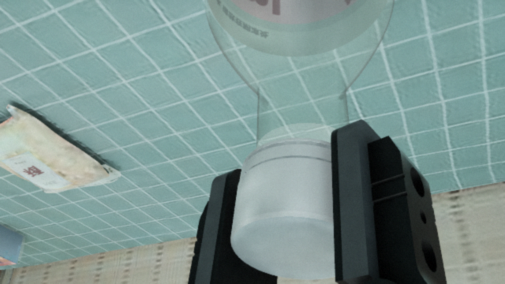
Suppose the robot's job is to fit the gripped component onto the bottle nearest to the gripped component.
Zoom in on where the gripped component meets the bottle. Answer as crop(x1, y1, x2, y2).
crop(180, 4, 460, 284)
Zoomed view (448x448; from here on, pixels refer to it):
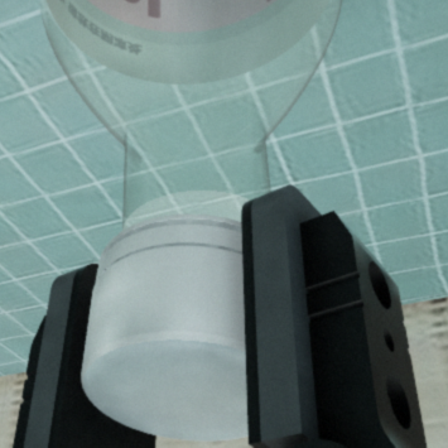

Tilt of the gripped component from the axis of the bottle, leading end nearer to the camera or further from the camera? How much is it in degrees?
6 degrees further

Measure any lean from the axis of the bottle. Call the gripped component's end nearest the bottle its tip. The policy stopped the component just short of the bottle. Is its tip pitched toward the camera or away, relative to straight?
Its tip is pitched away from the camera.

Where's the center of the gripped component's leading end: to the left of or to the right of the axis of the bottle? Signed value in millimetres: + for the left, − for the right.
0.6

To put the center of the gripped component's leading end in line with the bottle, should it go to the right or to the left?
right

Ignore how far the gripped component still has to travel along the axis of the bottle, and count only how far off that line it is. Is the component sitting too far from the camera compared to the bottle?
No

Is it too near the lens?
Yes

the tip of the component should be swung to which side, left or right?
left

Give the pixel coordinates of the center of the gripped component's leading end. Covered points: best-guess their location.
x=195, y=276

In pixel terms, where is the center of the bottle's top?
x=197, y=234

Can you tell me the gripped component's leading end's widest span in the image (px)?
197

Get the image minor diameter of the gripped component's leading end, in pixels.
114

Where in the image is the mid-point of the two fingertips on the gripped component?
x=196, y=294

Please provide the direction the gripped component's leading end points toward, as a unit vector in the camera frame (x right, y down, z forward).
[0.12, -0.77, 0.63]

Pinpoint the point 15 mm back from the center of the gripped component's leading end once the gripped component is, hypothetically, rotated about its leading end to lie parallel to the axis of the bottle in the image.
x=198, y=365

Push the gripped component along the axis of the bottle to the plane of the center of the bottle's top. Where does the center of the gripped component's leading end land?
x=193, y=216

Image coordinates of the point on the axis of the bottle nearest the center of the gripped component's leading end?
x=200, y=293

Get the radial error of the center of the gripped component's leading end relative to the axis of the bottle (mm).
5.8

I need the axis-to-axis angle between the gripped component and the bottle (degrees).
8
